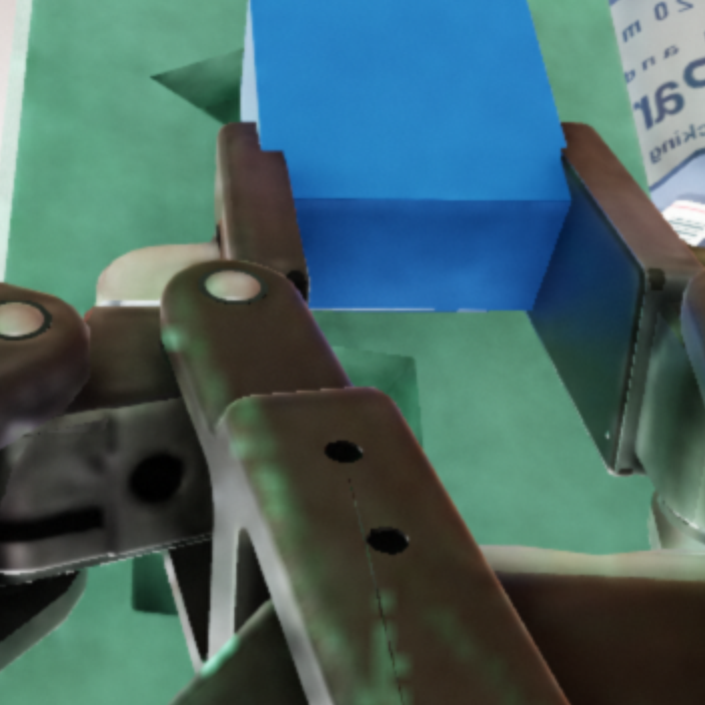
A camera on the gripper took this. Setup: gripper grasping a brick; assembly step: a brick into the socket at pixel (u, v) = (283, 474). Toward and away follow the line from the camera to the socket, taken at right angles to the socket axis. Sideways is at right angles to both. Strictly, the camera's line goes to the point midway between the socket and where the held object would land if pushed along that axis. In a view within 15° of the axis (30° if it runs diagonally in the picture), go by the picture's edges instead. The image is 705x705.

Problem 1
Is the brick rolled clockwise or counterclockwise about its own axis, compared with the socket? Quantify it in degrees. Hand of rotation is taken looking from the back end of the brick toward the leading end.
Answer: counterclockwise, 1°
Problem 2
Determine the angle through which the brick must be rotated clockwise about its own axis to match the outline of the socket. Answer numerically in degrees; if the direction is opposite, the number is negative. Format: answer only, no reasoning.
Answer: 1
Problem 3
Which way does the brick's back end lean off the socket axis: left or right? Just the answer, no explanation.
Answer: left
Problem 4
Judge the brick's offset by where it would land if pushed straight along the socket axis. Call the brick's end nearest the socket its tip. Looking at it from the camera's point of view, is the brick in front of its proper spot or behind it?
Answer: behind
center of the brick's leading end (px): [376, 222]
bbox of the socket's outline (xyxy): [130, 319, 441, 646]
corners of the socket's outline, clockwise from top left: [140, 319], [415, 357], [441, 646], [130, 610]
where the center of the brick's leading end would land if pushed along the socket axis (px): [318, 310]
